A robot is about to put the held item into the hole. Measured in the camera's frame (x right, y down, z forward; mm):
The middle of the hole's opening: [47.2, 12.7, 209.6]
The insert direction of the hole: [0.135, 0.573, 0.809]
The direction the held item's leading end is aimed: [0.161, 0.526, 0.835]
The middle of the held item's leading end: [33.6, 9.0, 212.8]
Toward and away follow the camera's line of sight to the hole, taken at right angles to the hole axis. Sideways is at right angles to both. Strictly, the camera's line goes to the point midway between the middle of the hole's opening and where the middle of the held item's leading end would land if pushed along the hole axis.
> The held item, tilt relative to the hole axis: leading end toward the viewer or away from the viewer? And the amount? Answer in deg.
Away, 3°
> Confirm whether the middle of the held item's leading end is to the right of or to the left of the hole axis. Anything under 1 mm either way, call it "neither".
Left
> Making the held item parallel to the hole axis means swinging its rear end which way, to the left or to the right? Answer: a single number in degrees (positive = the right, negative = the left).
1
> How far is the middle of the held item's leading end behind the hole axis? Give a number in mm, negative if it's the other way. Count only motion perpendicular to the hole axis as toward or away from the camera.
2.9
